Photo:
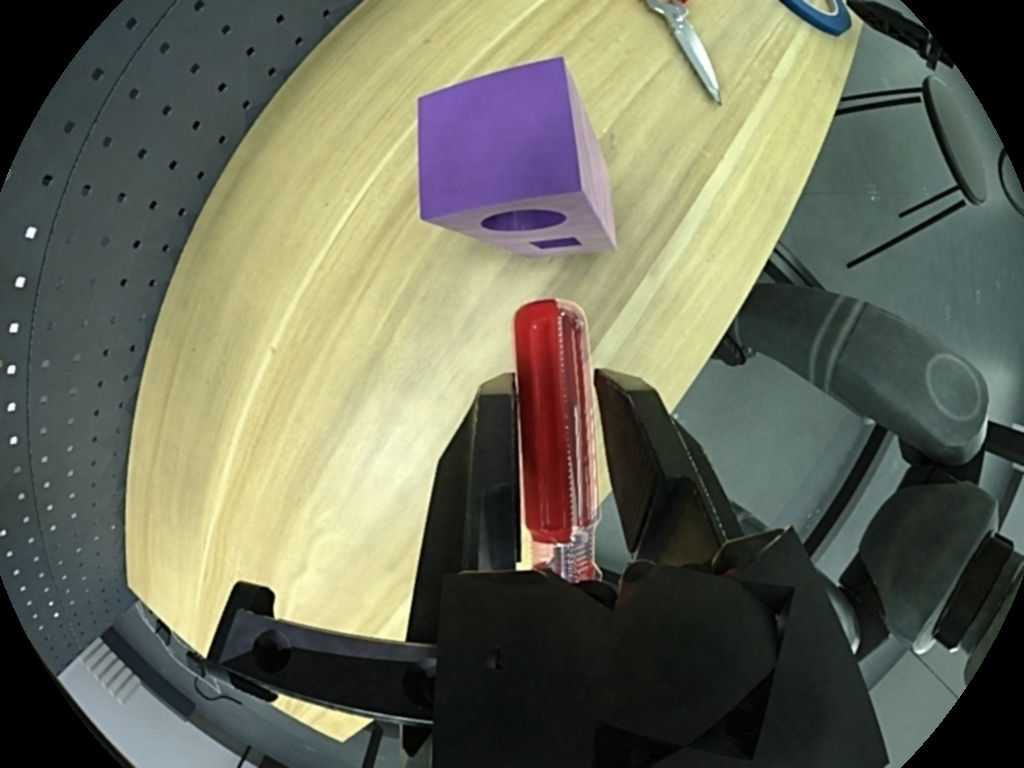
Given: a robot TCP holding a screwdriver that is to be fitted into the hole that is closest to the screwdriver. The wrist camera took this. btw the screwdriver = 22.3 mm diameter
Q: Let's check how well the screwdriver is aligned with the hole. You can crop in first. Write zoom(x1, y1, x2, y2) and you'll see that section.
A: zoom(320, 170, 790, 640)
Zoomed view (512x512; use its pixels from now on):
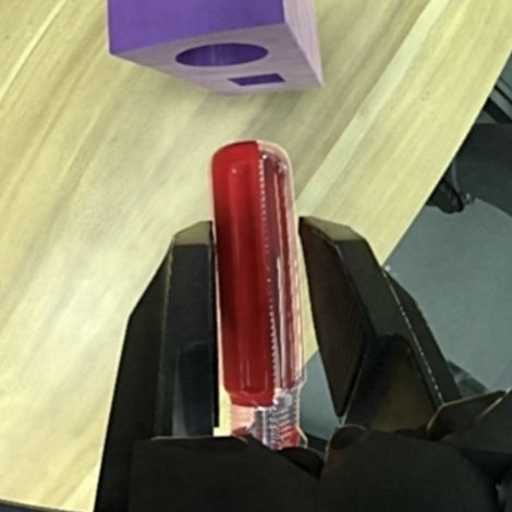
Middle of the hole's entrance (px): (221, 56)
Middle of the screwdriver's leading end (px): (247, 148)
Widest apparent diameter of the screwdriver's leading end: 69 px
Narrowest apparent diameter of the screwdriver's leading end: 22 px
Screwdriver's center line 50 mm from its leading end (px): (260, 338)
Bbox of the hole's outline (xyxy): [174, 42, 268, 66]
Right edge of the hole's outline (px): (268, 53)
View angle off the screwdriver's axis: 71°
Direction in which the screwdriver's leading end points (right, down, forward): [-0.06, -0.99, 0.12]
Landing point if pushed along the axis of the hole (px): (240, 58)
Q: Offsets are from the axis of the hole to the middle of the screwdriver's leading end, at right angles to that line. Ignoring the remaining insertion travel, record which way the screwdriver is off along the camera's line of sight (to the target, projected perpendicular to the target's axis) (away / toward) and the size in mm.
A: Away, 5 mm
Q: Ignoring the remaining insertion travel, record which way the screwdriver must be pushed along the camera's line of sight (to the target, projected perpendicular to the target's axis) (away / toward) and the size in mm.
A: Toward, 5 mm
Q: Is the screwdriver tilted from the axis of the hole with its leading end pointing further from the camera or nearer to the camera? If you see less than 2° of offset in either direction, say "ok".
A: Further
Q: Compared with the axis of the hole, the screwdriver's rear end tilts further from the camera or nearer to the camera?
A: Nearer
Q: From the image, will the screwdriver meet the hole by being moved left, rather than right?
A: Yes
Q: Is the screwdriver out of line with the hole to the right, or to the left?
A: right
